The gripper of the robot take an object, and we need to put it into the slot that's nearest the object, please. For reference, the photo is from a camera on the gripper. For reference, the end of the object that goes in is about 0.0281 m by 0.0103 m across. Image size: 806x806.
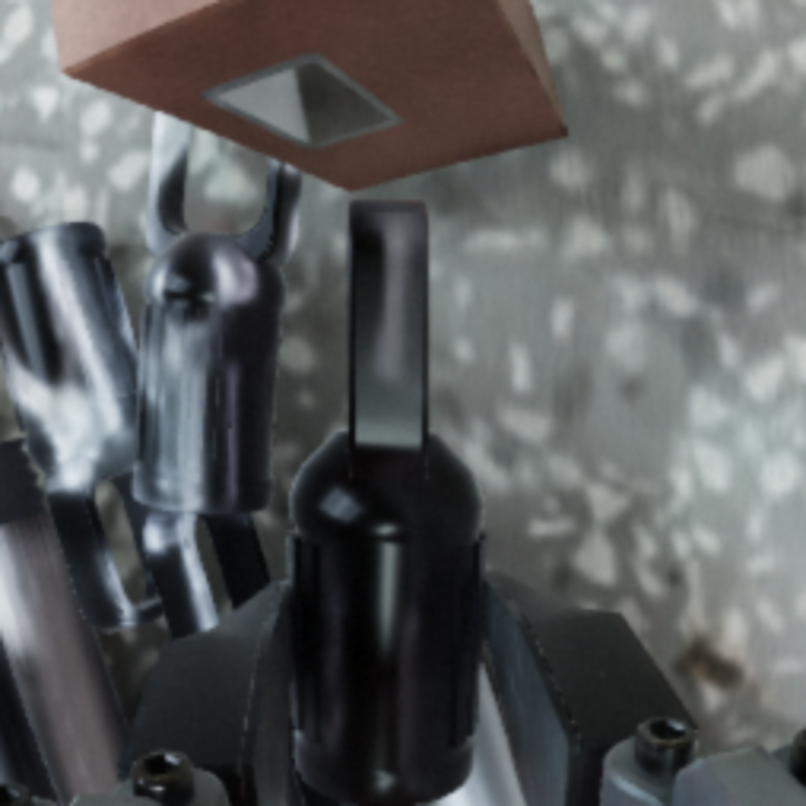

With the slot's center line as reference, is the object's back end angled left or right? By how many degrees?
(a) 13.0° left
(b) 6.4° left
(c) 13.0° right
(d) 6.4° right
a

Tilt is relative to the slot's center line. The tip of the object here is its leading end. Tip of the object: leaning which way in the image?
Right

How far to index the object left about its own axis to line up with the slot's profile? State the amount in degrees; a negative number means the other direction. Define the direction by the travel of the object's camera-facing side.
17.8

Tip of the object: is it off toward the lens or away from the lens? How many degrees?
Toward the lens, 5.2°

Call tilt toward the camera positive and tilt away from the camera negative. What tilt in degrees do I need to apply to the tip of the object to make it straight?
-5.2°

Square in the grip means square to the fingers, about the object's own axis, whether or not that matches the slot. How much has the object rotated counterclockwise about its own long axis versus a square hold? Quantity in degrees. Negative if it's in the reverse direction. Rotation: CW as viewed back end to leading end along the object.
2.3

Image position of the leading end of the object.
[387, 205]

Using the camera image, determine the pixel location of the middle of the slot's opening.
[311, 108]

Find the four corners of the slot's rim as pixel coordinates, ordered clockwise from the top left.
[214, 97], [314, 61], [392, 119], [309, 144]

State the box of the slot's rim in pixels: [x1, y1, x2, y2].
[214, 61, 392, 144]

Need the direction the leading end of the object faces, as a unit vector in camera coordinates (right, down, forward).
[0.02, -0.98, -0.22]

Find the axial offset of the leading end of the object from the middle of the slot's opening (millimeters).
15

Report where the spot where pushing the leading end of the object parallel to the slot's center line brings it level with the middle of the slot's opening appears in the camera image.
[363, 101]
